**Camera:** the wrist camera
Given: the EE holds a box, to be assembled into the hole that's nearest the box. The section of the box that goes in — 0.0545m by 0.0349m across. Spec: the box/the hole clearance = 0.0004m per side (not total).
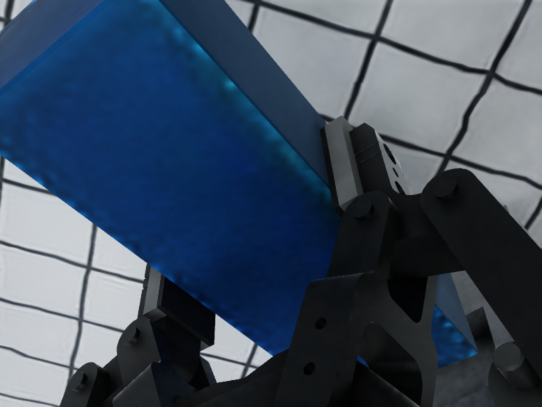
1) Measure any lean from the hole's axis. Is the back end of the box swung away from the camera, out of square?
No

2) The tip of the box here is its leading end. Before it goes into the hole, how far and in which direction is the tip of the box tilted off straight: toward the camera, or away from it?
15° away from the camera

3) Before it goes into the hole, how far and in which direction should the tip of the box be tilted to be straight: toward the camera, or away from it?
15° toward the camera
